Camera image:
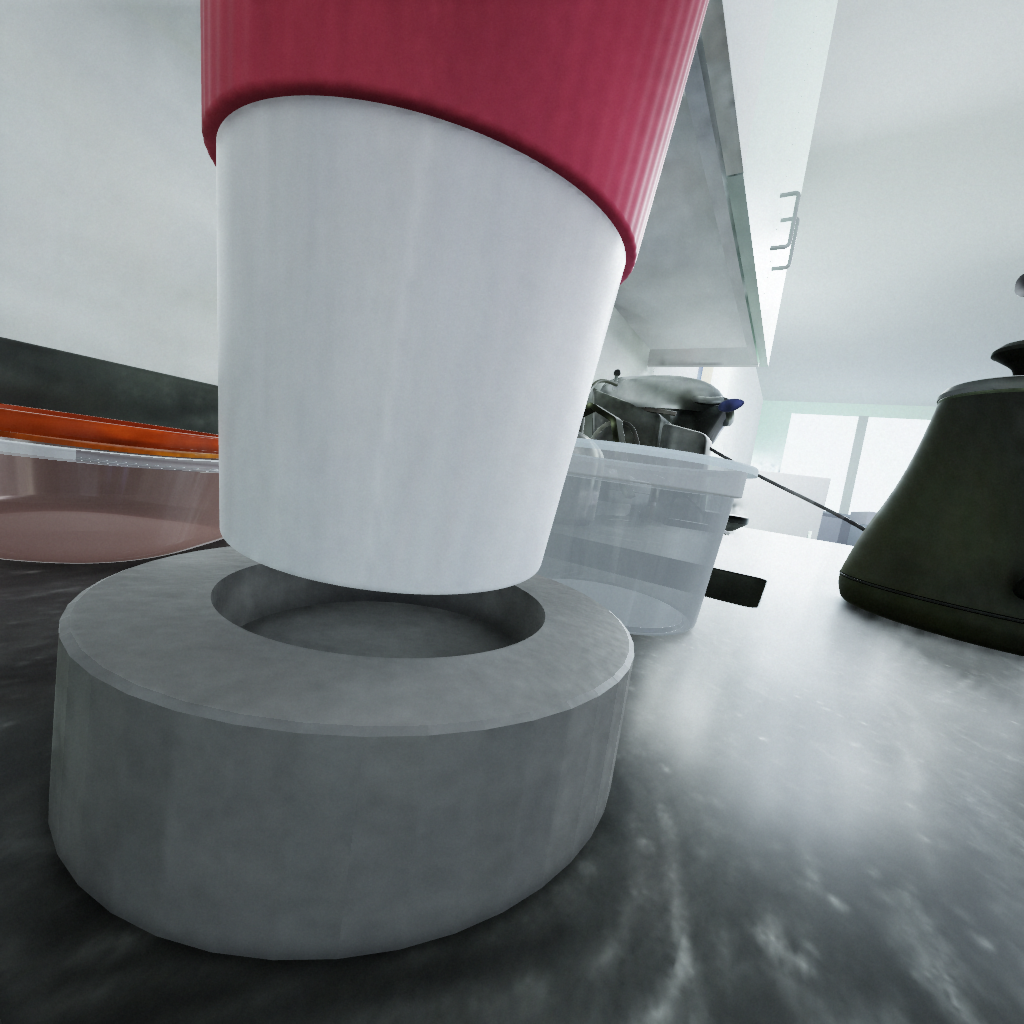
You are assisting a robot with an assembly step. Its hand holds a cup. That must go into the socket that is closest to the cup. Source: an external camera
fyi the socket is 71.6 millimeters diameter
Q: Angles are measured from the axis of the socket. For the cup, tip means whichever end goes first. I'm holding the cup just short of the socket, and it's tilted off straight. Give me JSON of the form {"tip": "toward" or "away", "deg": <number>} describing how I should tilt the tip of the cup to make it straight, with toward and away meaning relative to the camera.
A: {"tip": "toward", "deg": 5}
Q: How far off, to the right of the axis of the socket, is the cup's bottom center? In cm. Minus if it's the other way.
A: -0.13
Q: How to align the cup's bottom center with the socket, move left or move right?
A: right
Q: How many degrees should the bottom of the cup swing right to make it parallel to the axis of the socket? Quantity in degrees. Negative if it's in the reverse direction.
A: 1
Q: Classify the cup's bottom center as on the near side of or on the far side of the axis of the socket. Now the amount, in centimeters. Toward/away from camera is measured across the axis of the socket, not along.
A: 0.13 cm to the near side
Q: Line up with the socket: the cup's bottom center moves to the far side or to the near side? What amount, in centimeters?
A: 0.13 cm to the far side
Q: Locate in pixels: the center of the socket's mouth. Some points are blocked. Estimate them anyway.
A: (394, 591)
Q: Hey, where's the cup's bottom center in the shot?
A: (395, 537)
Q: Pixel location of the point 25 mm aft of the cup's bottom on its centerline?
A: (411, 428)
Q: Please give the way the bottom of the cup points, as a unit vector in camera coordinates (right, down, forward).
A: [-0.18, 0.97, 0.17]
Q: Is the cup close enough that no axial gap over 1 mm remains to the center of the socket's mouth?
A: no
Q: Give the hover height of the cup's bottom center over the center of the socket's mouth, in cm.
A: 1.29
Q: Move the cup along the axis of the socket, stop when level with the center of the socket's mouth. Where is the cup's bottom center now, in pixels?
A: (388, 592)
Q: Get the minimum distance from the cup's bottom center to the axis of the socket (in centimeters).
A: 0.18
